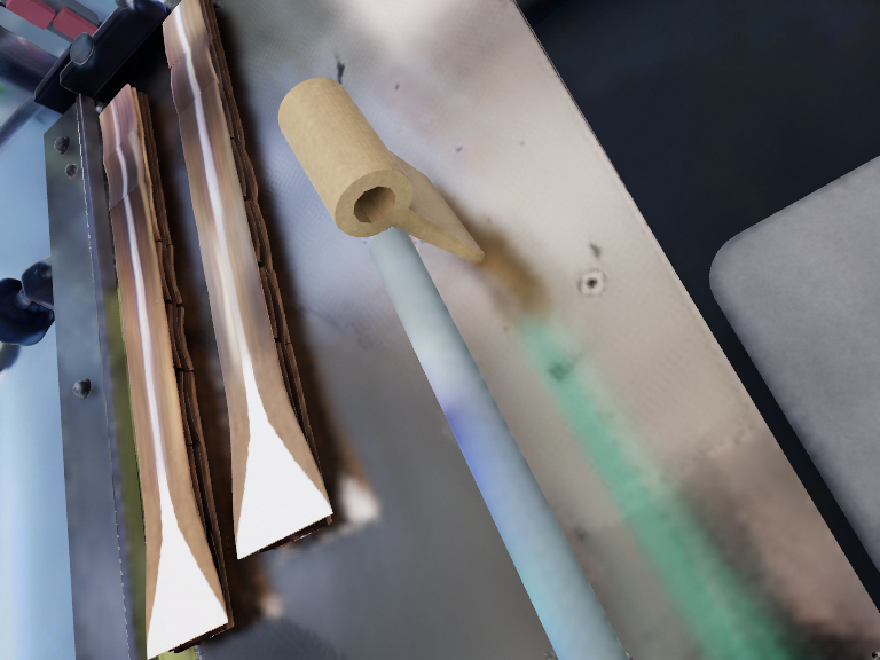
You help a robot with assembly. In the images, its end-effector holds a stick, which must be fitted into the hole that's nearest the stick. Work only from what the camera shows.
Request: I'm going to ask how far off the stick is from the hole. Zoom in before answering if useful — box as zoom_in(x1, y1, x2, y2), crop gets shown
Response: zoom_in(270, 140, 530, 400)
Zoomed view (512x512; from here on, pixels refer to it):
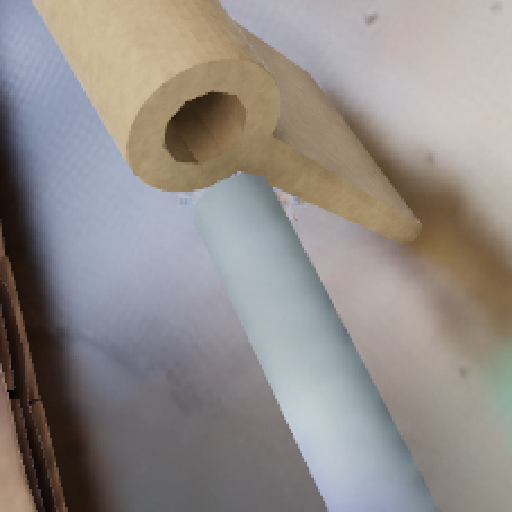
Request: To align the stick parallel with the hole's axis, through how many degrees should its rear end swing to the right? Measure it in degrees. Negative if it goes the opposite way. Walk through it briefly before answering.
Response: Leading end at (233, 204)
30 mm back along its center line: (310, 360)
If it were straight, that would be at (326, 350)
The difference has a component of 18.8 px to the left
At about 7.29 px/mm, that's 18.8 / 7.29 = 2.6 mm
Its rear end leans asin(2.6 / 30) = 5° that way, so its leading end points to the right
Answer: 5
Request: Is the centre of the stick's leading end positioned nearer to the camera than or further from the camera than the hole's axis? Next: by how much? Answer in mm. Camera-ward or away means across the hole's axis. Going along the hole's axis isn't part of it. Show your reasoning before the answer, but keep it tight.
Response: Leading end at (233, 204), hole at (205, 128)
Gap along the axis ≈ 9.0 mm
Pushed straight in, it lands at (209, 165)
Its miss has a component of 33.1 px further from the camera
Scale that way ≈ 4.52 px/mm
Offset = 33.1 / 4.52 = 7.3 mm
Answer: further, 7.3 mm
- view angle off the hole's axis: 48 degrees
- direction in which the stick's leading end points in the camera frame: [-0.39, -0.78, 0.49]
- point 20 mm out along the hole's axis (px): (264, 219)
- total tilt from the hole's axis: 5 degrees
